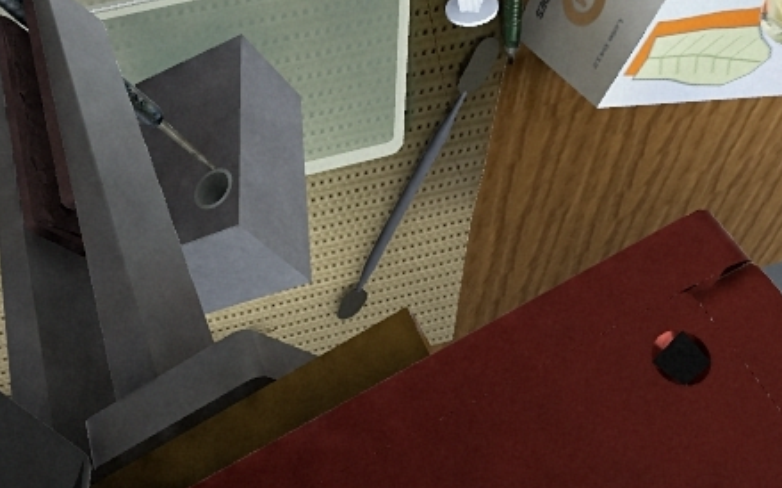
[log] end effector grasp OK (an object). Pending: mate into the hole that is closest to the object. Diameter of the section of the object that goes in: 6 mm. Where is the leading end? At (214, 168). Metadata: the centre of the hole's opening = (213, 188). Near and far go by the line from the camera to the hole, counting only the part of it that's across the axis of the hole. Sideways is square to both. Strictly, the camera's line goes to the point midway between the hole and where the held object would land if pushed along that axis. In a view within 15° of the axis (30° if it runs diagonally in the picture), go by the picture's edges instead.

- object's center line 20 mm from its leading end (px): (168, 129)
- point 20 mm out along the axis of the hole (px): (168, 152)
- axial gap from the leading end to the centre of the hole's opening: 5.6 mm
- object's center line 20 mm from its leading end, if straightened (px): (169, 130)
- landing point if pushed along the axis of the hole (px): (226, 178)
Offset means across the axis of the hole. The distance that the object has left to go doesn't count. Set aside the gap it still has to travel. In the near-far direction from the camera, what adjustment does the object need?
Move it farther from the camera.
